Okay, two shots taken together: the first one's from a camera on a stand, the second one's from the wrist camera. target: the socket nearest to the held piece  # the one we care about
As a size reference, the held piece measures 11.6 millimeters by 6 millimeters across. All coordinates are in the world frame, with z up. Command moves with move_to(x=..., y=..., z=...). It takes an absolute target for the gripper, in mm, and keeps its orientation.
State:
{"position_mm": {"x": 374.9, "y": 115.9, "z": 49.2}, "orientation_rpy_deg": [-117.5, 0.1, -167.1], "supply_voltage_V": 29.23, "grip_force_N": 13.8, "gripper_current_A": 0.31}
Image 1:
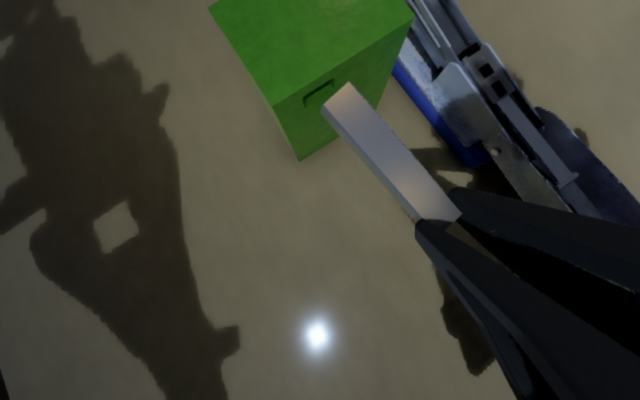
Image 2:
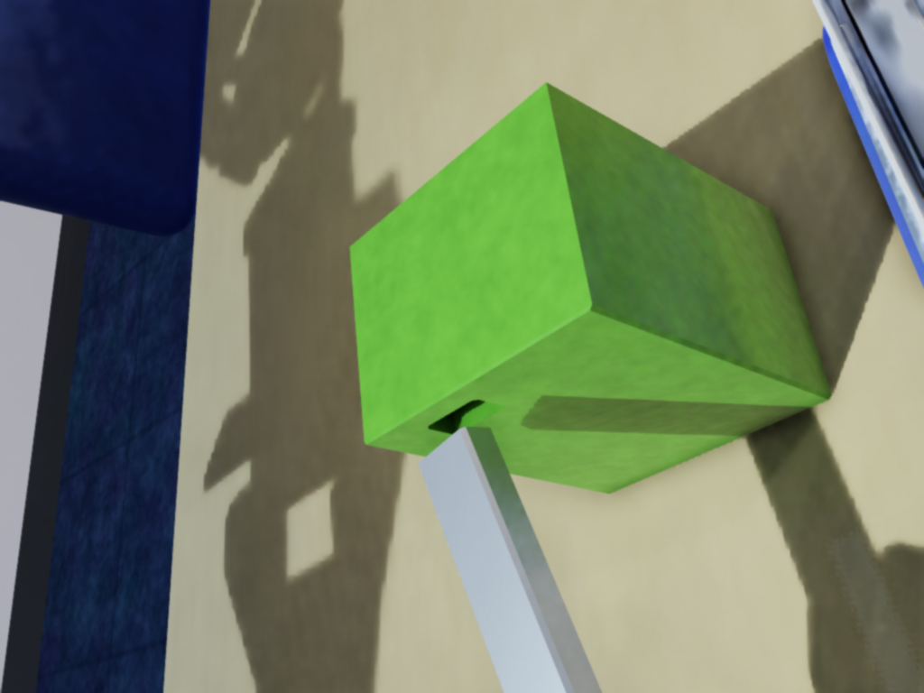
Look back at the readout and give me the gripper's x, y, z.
{"x": 374.9, "y": 115.9, "z": 49.2}
